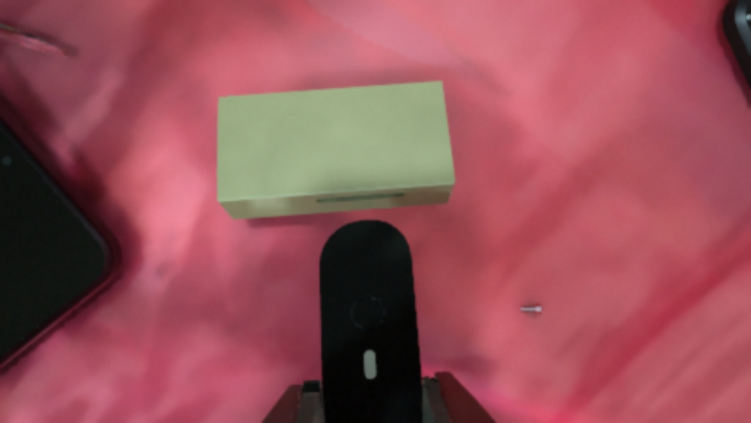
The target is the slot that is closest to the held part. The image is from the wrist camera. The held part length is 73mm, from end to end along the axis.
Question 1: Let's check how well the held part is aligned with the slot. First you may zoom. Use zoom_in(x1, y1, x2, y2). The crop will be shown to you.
zoom_in(210, 60, 570, 420)
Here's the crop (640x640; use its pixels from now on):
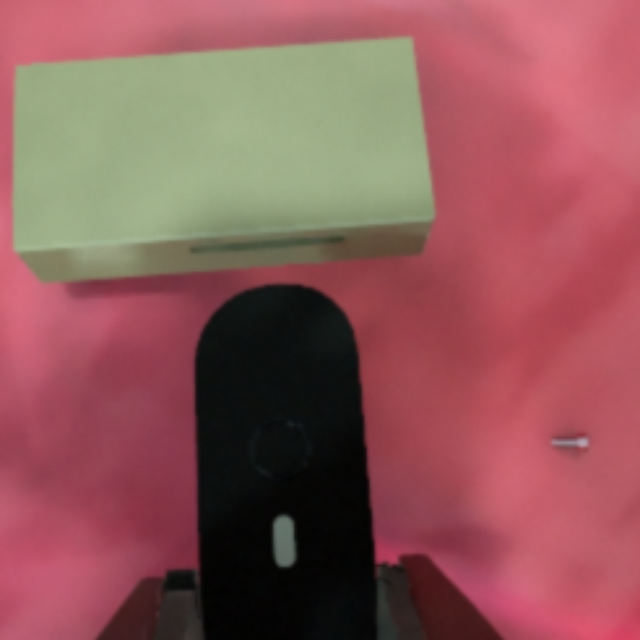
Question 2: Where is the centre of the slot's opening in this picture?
[267, 244]
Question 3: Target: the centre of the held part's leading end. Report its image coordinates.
[272, 286]
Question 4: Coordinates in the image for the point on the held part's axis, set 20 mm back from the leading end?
[281, 472]
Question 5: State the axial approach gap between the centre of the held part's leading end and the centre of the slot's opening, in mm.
9.1
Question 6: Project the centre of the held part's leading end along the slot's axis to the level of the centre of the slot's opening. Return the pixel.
[266, 208]
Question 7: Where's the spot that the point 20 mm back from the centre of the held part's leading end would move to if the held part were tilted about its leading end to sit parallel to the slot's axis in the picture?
[285, 473]
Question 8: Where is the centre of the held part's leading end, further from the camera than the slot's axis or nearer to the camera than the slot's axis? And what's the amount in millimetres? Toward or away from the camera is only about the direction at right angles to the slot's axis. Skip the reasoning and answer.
11.6 mm nearer
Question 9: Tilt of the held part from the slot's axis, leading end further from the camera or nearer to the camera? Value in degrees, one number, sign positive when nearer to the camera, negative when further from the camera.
-1.9
